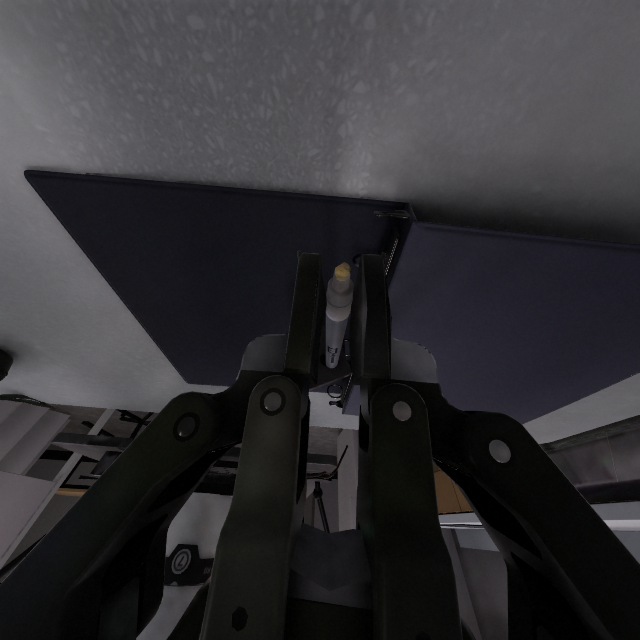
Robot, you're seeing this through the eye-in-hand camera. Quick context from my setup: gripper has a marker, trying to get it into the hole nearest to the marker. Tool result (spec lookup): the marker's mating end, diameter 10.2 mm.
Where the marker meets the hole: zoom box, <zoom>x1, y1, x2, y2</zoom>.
<zoom>280, 330, 380, 430</zoom>
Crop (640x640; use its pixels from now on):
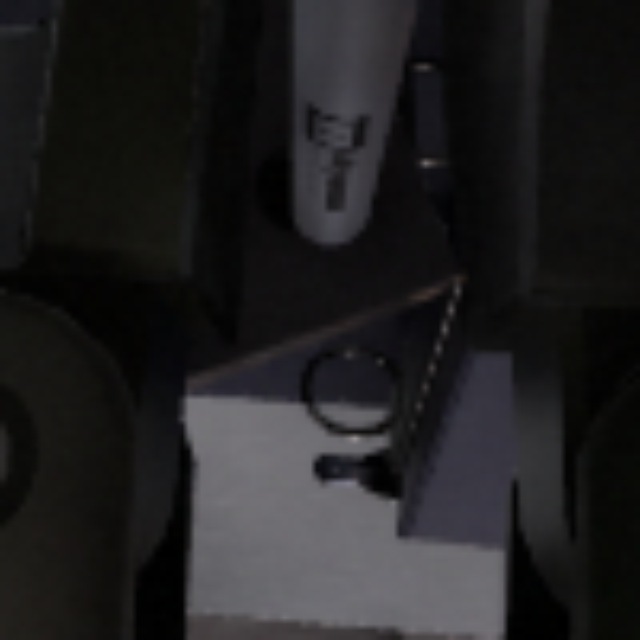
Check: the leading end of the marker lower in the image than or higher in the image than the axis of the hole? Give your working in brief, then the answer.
Leading end at (330, 208), hole at (300, 187)
Gap along the axis ≈ 1.4 mm
Pushed straight in, it lands at (329, 209)
Its miss has a component of 22.3 px toward the bottom of the picture
Scale that way ≈ 7.37 px/mm
Offset = 22.3 / 7.37 = 3.0 mm
Answer: Lower
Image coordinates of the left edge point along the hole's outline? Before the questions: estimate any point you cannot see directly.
(255, 186)
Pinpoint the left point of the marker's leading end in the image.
(292, 208)
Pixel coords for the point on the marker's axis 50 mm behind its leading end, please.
(343, 96)
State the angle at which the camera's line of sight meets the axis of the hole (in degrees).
13 degrees
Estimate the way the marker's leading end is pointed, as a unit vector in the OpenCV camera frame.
[0.02, 0.41, 0.91]
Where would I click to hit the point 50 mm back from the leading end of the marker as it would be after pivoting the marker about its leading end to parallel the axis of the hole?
(387, 115)
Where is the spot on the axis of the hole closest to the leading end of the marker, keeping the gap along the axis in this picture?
(301, 185)
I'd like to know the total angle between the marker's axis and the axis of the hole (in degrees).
5 degrees
